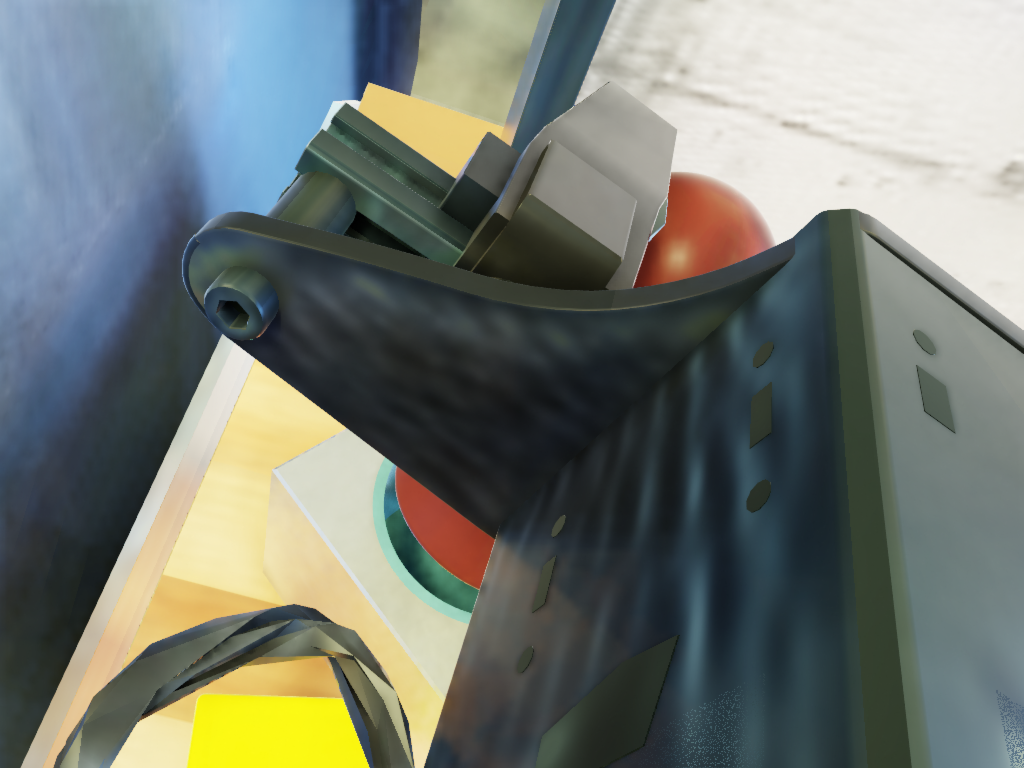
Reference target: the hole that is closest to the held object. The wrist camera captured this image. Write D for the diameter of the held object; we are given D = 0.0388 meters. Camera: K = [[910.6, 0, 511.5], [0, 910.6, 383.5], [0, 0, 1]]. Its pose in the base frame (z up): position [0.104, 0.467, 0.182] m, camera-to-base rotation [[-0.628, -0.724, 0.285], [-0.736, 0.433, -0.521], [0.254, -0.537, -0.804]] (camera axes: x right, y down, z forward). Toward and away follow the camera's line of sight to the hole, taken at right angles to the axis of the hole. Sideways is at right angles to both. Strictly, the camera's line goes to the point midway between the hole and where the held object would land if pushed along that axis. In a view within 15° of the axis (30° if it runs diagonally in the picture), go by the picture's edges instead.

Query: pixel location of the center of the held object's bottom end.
[491, 509]
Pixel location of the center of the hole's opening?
[494, 509]
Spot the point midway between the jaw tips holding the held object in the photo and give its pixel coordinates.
[710, 216]
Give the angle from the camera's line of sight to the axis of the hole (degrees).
29
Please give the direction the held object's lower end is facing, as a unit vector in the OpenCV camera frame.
[-0.48, 0.67, 0.56]
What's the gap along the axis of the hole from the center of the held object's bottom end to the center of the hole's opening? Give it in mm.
10.0 mm
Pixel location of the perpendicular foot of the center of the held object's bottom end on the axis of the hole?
[506, 486]
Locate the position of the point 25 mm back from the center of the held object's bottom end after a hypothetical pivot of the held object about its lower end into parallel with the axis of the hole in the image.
[528, 442]
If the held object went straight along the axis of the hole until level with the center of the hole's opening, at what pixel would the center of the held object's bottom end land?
[478, 532]
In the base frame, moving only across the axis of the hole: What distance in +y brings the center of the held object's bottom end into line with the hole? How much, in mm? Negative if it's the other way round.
-5.5
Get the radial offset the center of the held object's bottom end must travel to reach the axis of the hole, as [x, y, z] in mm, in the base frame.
[1.9, -5.5, 0.0]
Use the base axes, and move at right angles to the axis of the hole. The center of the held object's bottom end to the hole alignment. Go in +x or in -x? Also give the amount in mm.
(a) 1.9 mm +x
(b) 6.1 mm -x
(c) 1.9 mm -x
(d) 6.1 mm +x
a
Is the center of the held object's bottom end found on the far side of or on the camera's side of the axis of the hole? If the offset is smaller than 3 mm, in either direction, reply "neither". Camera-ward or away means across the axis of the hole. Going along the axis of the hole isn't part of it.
camera's side
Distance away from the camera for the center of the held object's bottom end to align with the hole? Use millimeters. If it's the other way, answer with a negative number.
+5.8
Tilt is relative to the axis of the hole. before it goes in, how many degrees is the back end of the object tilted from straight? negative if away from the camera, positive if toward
-20°
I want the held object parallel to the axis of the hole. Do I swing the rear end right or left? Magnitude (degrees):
7° left
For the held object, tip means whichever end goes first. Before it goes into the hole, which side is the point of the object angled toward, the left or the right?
It's angled toward the left.
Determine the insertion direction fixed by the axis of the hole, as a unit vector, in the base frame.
[0.00, 0.00, -1.00]
